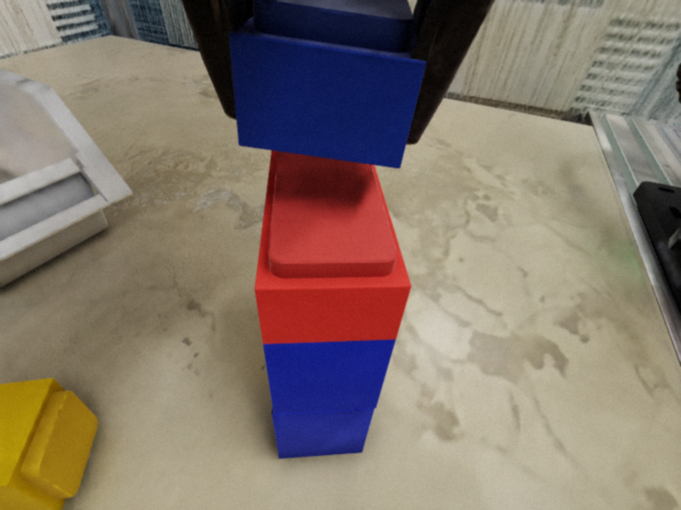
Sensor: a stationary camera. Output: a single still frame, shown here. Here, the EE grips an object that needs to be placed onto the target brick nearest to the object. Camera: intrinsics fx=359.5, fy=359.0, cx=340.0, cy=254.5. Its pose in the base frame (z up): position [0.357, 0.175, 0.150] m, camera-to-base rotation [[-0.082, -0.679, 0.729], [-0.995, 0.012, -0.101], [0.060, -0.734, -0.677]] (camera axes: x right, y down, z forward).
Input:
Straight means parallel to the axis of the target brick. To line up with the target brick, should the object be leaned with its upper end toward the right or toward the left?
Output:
Its upper end should be leaned toward the left.
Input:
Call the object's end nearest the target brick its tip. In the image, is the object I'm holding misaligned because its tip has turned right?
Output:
No
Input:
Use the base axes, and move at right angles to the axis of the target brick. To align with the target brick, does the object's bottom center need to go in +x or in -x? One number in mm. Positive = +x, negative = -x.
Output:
0
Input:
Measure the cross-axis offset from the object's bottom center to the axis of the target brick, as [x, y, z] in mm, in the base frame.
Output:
[0.2, -0.2, 0.0]
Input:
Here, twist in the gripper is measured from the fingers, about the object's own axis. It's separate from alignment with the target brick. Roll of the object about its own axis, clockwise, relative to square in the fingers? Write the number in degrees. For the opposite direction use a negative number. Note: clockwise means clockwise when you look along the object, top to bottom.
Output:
0.3
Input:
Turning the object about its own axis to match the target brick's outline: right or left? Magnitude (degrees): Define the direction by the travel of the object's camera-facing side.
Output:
right, 9.7 degrees
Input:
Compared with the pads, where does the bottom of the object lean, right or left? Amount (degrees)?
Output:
right, 0.1 degrees
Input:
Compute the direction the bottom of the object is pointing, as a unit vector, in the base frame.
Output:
[0.01, 0.05, -1.00]
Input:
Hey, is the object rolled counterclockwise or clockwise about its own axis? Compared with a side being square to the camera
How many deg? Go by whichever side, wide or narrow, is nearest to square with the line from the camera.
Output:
clockwise, 4.3 degrees
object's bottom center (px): [328, 124]
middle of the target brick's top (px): [326, 182]
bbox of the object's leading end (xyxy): [238, 90, 400, 169]
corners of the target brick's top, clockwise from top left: [278, 132], [363, 134], [401, 261], [265, 263]
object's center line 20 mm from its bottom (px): [337, 22]
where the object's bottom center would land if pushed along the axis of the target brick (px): [326, 183]
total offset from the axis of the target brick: 0 mm
